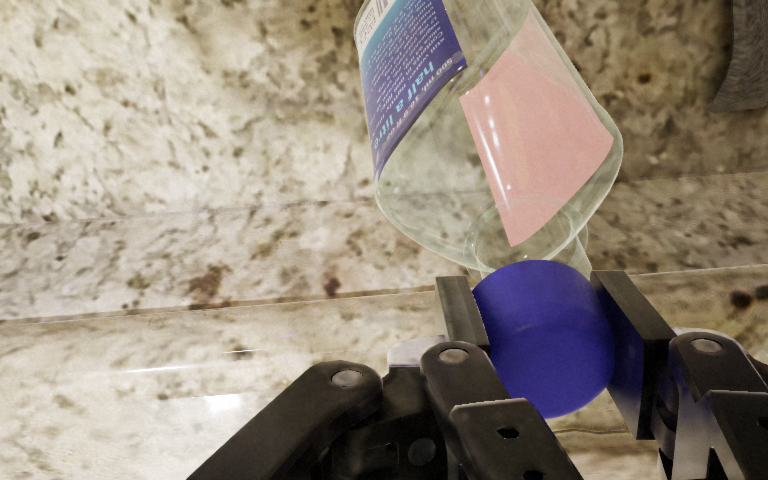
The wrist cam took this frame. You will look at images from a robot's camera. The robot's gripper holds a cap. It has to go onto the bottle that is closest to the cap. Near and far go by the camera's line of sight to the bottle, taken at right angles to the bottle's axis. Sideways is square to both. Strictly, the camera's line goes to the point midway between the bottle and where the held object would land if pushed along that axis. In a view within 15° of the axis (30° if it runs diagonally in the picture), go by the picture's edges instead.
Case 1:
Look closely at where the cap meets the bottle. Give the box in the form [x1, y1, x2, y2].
[460, 130, 710, 380]
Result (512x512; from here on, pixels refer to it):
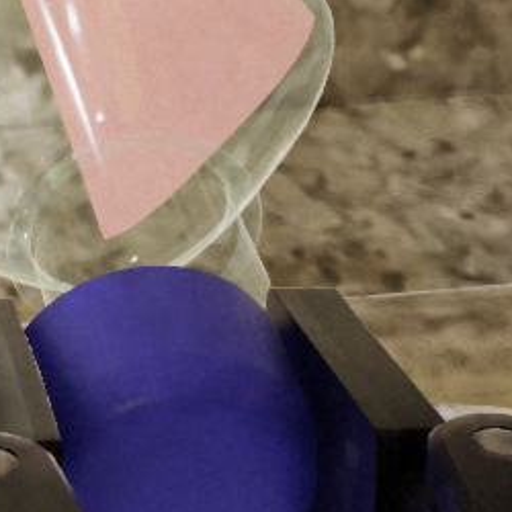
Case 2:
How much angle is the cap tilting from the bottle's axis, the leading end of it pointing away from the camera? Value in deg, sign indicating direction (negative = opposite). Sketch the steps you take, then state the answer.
If it were straight, the cap would be seen about 47° from end-on
It's seen about 39° from end-on
Its back end leans 47 - 39 = 8° towards the camera, so its leading end points away from the camera
Final answer: 8
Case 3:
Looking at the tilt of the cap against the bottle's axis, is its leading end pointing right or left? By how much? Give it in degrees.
Right, 1°
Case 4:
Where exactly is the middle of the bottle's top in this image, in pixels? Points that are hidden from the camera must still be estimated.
(163, 317)
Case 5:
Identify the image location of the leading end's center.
(142, 380)
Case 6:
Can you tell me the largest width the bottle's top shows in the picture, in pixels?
223 px
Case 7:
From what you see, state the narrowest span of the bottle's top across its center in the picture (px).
155 px
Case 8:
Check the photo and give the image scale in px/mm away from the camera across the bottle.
6.1
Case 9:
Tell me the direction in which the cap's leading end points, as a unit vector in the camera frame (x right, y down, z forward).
[-0.02, -0.52, 0.85]
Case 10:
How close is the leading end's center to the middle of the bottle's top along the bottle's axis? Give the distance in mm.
8.7 mm
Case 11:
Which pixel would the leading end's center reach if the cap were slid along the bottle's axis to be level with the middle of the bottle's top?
(124, 328)
